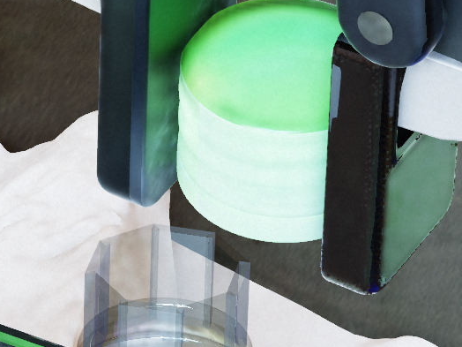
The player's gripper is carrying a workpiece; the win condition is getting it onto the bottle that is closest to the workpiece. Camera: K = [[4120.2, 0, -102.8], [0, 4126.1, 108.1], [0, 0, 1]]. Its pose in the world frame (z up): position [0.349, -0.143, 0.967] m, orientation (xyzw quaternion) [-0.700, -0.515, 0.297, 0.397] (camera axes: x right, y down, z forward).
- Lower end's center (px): (282, 172)
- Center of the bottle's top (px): (167, 268)
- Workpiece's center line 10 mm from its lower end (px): (285, 110)
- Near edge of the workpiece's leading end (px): (281, 244)
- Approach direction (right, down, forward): [0.01, 0.86, 0.51]
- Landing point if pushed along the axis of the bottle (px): (278, 270)
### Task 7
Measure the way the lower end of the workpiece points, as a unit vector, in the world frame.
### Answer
[-0.16, 0.08, -0.98]
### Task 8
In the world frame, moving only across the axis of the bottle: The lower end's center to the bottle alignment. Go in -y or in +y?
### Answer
-y
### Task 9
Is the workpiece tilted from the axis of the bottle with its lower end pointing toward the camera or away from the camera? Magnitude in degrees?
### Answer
10° away
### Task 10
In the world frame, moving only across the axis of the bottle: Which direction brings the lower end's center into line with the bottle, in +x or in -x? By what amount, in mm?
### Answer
4.5 mm -x
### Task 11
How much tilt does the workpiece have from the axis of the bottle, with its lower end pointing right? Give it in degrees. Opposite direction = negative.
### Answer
1
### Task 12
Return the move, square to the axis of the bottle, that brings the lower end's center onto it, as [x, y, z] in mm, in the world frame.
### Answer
[-4.5, -12.8, 0.0]
